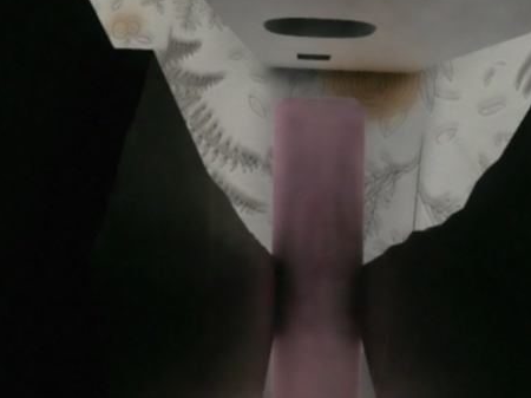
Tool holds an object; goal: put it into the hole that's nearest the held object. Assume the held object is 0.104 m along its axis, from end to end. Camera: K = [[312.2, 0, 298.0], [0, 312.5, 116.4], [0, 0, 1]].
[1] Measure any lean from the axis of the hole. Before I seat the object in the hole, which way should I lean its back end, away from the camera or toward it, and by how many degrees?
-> Toward the camera, by 3.7 degrees.
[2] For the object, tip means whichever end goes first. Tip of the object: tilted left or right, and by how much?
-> Left by 1.9°
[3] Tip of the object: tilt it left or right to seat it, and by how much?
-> Right by 1.9°
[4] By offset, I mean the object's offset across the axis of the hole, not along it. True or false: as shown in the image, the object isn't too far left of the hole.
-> True
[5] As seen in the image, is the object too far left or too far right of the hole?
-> Too far right
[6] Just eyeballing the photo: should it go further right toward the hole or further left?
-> It should go further left.
